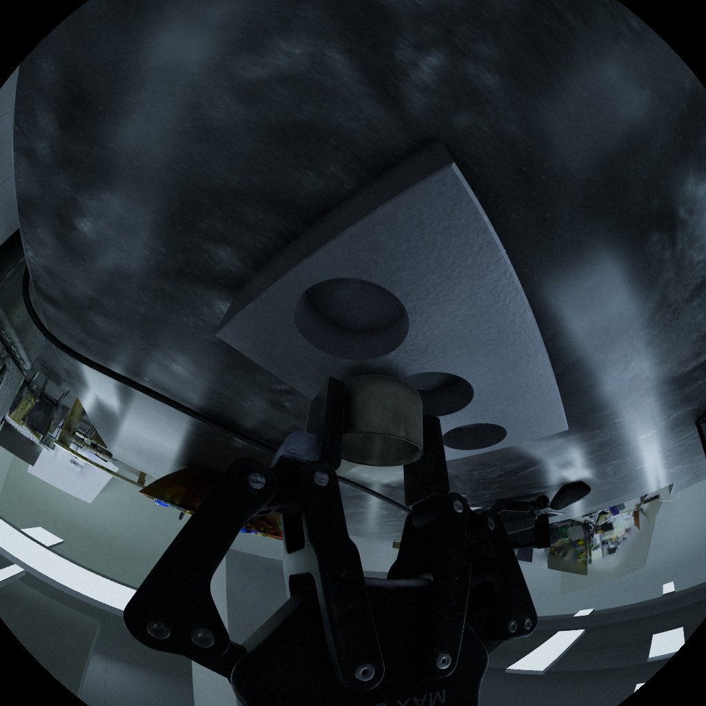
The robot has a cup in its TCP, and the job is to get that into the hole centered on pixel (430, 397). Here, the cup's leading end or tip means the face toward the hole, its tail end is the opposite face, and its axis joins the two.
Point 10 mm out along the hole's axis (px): (431,415)
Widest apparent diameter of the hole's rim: 87 px
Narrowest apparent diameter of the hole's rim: 45 px
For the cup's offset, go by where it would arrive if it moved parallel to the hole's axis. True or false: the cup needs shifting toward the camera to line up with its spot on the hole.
False
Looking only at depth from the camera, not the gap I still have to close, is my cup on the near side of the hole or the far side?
It's on the near side.
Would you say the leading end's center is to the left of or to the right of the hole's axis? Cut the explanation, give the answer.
Left
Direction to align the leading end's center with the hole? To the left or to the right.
Right
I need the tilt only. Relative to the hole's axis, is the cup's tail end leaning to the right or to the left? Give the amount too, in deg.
0°
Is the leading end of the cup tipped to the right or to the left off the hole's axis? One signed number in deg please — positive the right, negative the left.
0
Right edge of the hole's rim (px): (473,397)
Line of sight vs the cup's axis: 60°
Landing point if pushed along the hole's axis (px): (378,386)
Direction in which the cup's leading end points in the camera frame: [0.12, -0.79, 0.60]
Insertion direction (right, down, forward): [0.12, -0.78, 0.62]
